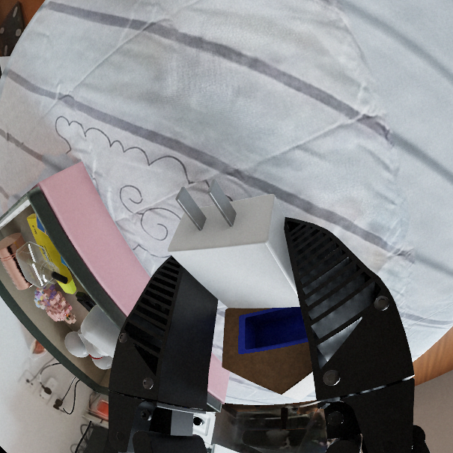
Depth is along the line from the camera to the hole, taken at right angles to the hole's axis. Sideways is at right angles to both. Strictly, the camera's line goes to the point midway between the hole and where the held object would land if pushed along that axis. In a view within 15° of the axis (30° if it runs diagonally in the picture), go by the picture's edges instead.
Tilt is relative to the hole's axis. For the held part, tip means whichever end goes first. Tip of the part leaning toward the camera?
No

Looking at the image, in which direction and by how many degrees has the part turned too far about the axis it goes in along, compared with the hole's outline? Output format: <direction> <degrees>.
clockwise 11.8

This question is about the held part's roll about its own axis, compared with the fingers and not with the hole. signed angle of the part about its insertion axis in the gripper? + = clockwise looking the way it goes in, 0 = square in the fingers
+10.5°

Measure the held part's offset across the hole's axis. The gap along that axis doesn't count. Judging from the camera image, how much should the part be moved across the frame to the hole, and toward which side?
9.5 mm toward the left

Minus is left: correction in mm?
-9.5 mm
